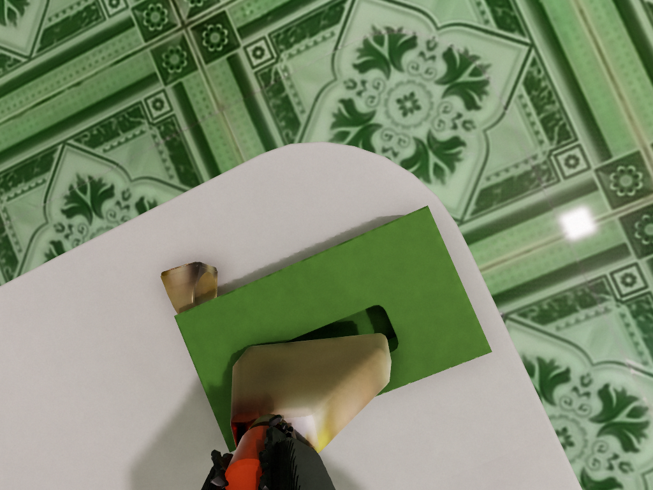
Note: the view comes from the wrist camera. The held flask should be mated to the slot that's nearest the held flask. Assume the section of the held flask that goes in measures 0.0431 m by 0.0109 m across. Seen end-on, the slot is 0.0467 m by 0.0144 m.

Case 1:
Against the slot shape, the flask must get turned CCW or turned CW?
CCW
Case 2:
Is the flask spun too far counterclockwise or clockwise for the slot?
Clockwise
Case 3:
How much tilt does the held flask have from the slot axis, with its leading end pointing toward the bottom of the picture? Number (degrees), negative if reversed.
-12
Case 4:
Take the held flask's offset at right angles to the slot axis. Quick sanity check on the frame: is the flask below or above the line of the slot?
Above
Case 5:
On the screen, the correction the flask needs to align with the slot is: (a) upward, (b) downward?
(b) downward
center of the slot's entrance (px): (318, 354)
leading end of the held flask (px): (317, 354)
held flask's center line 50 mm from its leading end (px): (260, 457)
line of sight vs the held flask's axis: 28 deg
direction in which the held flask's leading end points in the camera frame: [0.22, -0.22, 0.95]
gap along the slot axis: 2.9 mm
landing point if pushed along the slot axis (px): (319, 352)
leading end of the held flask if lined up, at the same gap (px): (317, 356)
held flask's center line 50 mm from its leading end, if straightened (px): (273, 410)
